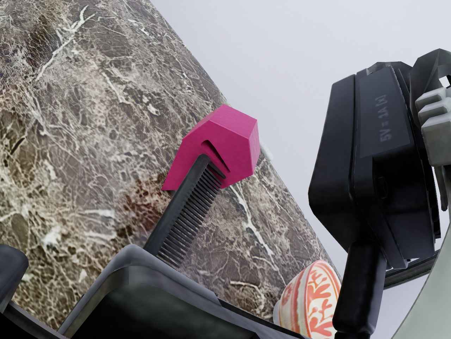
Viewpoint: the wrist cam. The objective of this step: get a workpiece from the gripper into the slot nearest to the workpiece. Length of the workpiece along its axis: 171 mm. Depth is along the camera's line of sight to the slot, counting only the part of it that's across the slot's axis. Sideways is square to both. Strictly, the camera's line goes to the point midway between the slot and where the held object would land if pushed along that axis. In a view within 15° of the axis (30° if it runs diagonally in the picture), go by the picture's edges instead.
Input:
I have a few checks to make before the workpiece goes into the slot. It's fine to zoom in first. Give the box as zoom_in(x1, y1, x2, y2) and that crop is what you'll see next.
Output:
zoom_in(120, 130, 290, 300)
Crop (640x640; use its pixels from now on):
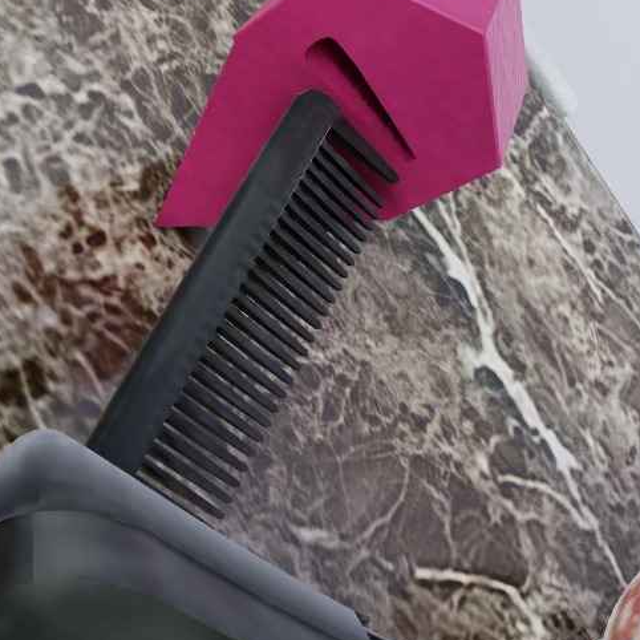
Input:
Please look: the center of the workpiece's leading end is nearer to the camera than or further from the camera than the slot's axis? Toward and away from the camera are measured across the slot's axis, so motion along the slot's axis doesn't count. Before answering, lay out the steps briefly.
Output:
Leading end at (354, 132), slot at (364, 102)
Gap along the axis ≈ 6.9 mm
Pushed straight in, it lands at (366, 112)
Its miss has a component of 6.8 px further from the camera
Scale that way ≈ 4.34 px/mm
Offset = 6.8 / 4.34 = 1.6 mm
So: Further
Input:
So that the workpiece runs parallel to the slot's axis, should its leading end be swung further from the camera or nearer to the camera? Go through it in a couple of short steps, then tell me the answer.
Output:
Leading end at (354, 132)
50 mm back along its center line: (229, 367)
If it were straight, that would be at (240, 330)
The difference has a component of 45.8 px further from the camera
At about 3.97 px/mm, that's 45.8 / 3.97 = 11.5 mm
Its tail end leans asin(11.5 / 50) = 13° that way, so its leading end points nearer to the camera
So: Further
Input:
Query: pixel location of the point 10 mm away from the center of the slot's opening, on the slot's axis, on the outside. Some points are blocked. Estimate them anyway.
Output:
(346, 132)
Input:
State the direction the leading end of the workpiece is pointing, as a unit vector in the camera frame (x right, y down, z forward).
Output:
[0.35, -0.71, 0.62]
